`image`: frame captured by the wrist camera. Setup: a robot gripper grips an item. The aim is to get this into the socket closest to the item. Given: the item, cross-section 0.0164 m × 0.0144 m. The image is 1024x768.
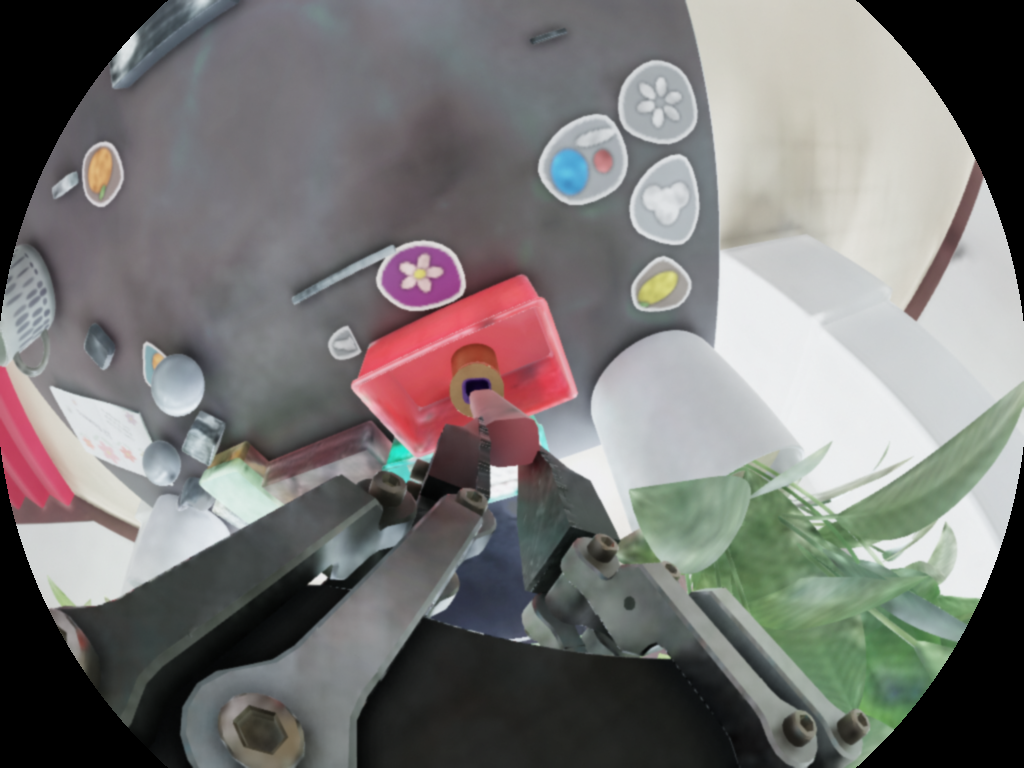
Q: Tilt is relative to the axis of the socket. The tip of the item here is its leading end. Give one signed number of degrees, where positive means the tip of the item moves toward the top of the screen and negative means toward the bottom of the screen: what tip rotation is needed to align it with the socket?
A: 3
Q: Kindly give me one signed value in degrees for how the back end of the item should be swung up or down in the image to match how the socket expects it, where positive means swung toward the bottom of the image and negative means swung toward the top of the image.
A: +3°
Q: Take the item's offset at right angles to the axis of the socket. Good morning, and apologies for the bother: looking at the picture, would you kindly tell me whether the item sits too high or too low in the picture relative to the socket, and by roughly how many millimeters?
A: Too low, by 3.8 mm
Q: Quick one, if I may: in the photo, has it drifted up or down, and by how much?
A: Down, 3.8 mm
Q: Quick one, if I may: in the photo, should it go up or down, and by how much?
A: Up, 3.8 mm
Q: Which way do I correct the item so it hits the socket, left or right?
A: left
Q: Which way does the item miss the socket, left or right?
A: right
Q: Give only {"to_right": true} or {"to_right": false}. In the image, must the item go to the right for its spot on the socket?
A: {"to_right": false}
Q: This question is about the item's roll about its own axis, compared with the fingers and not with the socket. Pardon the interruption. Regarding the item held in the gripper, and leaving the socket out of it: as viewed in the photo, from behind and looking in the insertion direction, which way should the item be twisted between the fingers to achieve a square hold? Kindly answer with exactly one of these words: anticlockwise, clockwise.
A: clockwise
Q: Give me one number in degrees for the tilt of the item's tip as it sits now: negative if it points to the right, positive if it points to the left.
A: +4°
